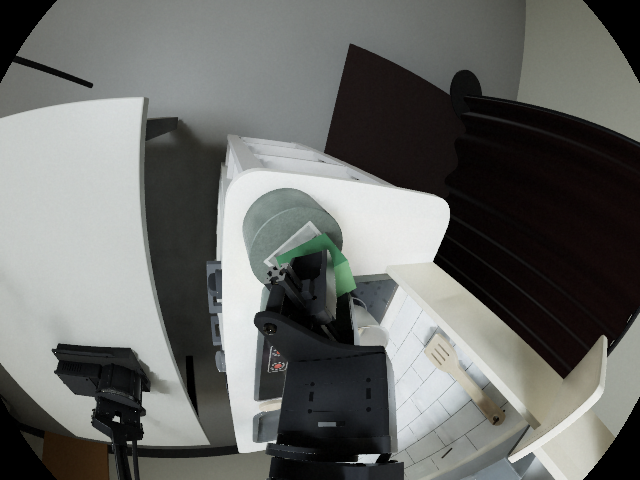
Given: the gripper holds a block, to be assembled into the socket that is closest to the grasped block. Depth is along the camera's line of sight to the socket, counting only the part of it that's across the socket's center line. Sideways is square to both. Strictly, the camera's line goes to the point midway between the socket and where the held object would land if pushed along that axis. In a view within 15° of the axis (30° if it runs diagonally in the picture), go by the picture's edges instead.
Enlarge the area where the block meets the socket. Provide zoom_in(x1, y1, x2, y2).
zoom_in(220, 170, 360, 310)
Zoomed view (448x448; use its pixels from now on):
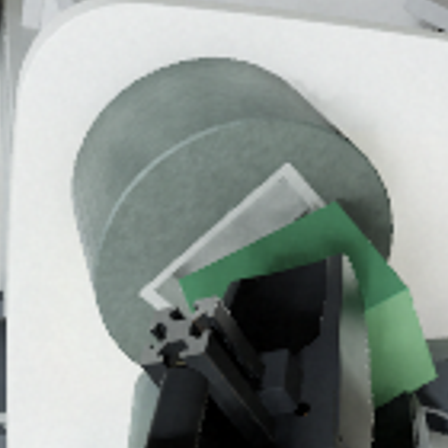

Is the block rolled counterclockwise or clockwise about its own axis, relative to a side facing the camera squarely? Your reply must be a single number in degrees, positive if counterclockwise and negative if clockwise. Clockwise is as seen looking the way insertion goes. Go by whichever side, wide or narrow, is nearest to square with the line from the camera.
-5

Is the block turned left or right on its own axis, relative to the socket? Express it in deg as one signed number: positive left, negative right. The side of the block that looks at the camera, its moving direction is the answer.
-17

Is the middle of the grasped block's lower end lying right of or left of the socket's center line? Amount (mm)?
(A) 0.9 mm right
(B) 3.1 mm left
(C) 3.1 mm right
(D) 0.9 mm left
C

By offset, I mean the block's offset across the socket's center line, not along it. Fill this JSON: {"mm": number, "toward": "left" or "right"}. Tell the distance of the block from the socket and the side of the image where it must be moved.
{"mm": 3.1, "toward": "left"}

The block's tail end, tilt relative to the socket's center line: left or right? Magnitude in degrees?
1 degree left

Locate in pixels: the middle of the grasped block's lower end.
(276, 282)

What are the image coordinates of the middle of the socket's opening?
(251, 267)

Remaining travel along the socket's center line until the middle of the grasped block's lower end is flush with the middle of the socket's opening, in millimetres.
10.2 mm

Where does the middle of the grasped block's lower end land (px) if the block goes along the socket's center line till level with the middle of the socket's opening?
(262, 259)
